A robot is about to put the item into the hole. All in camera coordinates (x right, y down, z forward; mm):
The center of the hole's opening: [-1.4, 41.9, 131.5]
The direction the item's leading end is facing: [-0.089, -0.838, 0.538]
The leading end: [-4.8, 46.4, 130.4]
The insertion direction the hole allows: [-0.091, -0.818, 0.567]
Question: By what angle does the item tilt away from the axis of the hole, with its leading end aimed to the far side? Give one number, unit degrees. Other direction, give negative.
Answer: -2.0
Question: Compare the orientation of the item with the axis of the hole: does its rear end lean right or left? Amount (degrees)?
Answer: Left, 0.1°
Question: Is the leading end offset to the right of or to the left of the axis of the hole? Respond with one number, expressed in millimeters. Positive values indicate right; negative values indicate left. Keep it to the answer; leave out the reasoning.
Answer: -4
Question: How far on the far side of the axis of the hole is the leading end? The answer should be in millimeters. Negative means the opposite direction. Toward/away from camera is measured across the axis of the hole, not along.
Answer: 2
